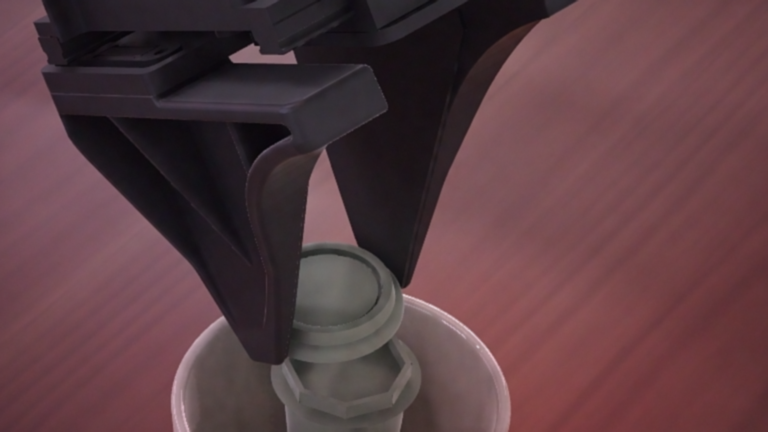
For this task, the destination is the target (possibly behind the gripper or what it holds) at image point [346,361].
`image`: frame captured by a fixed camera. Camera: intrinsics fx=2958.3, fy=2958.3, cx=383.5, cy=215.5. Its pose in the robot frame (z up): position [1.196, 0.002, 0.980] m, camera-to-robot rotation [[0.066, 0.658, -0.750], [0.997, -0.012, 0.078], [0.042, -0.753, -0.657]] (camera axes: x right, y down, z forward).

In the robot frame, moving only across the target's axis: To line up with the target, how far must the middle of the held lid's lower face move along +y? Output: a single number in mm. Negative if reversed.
+5.0

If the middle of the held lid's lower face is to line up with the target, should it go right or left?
right

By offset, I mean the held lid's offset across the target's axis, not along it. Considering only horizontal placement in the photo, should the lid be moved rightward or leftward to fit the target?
It should be moved rightward.

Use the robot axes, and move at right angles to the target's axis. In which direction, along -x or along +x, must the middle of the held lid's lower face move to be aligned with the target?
+x

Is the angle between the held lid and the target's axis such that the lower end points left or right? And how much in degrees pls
right, 3 degrees

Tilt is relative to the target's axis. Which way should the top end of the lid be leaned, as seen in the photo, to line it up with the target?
Right

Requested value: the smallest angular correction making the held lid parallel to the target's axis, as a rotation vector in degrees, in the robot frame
[-3, -1, 0]

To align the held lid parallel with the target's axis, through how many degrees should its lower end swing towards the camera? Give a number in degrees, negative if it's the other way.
+1

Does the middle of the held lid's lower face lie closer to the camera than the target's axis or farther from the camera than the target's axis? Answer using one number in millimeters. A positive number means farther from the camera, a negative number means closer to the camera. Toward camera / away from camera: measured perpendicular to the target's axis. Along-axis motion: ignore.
+1.9

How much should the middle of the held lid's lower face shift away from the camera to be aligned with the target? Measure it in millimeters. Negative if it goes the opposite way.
-1.9

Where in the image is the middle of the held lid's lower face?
(326, 308)

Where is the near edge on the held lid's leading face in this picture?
(324, 363)

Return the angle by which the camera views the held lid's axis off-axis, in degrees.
46 degrees

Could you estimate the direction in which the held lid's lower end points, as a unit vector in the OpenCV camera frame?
[0.01, 0.74, 0.67]

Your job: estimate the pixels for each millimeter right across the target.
4.3

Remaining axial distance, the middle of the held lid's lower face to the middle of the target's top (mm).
14.8 mm

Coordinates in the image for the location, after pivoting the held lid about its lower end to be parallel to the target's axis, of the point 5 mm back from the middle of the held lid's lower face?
(327, 292)

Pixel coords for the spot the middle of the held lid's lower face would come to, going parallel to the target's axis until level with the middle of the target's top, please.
(324, 354)
